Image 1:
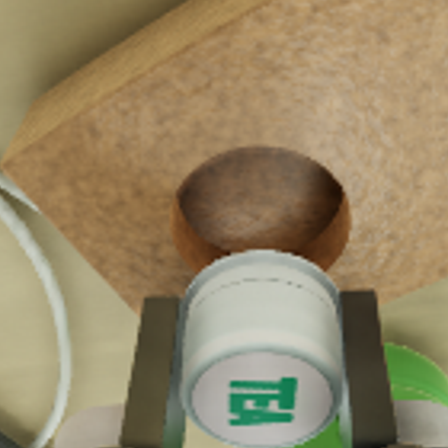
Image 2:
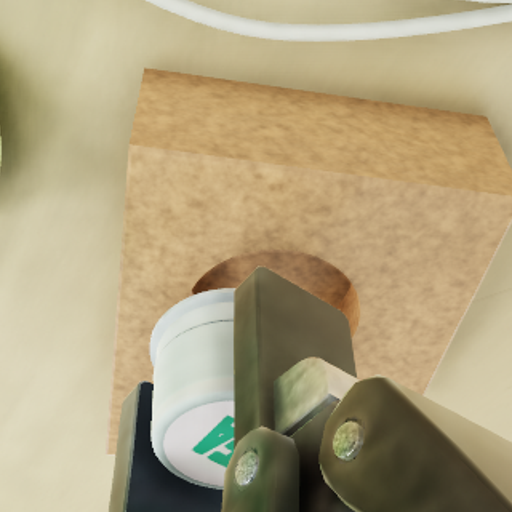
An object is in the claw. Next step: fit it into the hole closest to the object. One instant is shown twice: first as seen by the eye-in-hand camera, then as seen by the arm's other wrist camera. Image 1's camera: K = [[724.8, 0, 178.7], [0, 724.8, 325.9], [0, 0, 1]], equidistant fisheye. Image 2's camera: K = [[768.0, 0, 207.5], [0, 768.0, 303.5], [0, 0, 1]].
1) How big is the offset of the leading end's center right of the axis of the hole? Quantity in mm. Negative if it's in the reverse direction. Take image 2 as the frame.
-8.3

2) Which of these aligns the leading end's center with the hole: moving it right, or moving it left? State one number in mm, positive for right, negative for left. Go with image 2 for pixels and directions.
8.3

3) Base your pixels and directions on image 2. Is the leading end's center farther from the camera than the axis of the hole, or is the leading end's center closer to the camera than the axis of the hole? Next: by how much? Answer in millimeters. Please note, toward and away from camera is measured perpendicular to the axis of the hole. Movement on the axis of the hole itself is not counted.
7.0 mm closer

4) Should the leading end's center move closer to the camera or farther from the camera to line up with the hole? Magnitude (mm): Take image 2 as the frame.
7.0 mm farther

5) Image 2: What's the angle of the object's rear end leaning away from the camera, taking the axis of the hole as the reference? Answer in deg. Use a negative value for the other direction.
0

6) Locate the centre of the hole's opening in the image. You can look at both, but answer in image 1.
(260, 225)

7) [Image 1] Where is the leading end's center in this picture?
(262, 315)

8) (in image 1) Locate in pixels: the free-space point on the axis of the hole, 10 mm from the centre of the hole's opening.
(261, 254)

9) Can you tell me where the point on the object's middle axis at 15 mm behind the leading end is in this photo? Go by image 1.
(262, 368)

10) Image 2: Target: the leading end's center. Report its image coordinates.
(232, 348)

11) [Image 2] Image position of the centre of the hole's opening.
(272, 317)

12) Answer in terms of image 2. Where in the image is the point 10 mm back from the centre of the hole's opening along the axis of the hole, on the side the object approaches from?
(273, 350)

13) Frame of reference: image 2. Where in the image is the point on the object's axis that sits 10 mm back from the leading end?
(233, 387)

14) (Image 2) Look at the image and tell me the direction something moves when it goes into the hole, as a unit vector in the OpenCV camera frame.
[0.03, -0.68, 0.73]

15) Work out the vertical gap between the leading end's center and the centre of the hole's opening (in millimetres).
16.0

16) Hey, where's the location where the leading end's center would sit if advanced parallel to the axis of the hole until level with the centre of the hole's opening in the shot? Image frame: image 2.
(233, 294)

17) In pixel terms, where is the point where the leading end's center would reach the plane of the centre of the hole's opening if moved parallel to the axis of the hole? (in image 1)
(261, 265)

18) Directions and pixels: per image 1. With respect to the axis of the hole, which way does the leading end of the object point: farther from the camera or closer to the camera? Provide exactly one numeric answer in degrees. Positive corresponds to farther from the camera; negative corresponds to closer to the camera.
1
